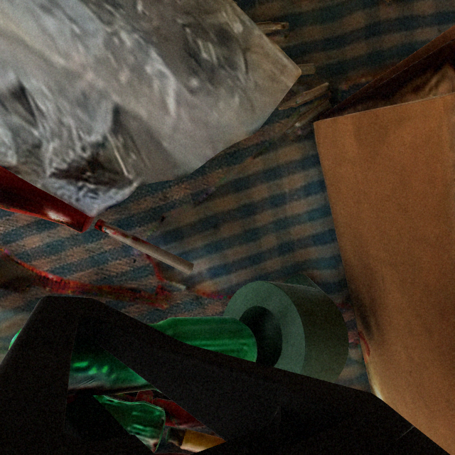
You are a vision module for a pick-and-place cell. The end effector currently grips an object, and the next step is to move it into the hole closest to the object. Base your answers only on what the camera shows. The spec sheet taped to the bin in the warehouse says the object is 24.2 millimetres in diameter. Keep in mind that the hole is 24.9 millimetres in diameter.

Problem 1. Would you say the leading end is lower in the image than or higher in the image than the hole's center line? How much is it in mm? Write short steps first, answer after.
Leading end at (242, 347), hole at (257, 338)
Gap along the axis ≈ 4.4 mm
Pushed straight in, it lands at (249, 347)
Its miss has a component of 8.6 px down in the image
Scale that way ≈ 2.66 px/mm
Offset = 8.6 / 2.66 = 3.2 mm
Answer: 3.2 mm lower
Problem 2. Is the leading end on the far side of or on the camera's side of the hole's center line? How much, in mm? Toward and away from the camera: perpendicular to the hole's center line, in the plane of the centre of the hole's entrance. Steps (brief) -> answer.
Leading end at (242, 347), hole at (257, 338)
Gap along the axis ≈ 4.4 mm
Pushed straight in, it lands at (249, 347)
Its miss has a component of 8.5 px away from the camera
Scale that way ≈ 1.82 px/mm
Offset = 8.5 / 1.82 = 4.7 mm
Answer: 4.7 mm to the far side
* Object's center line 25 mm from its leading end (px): (190, 352)
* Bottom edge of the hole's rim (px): (260, 372)
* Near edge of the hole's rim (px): (282, 335)
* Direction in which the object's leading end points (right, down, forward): [0.74, 0.18, 0.65]
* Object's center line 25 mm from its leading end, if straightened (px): (190, 352)
